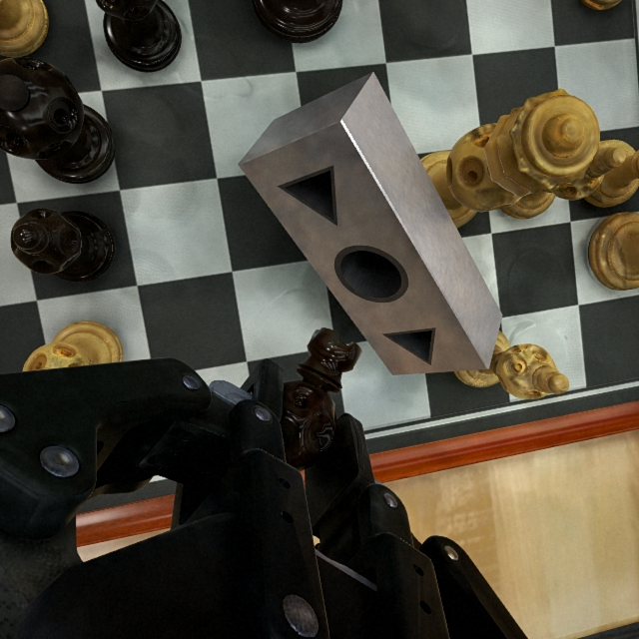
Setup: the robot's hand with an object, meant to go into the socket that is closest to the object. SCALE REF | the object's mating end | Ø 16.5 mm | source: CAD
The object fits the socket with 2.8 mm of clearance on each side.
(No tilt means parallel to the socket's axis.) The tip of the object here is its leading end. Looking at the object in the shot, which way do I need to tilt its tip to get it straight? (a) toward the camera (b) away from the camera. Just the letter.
b
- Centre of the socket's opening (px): [370, 275]
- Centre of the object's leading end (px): [339, 339]
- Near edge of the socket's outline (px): [380, 254]
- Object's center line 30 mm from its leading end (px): [295, 425]
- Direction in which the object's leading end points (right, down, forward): [0.45, -0.85, 0.28]
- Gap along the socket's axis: 29 mm
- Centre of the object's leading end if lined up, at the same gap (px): [340, 338]
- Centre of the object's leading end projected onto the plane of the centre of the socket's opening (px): [369, 275]
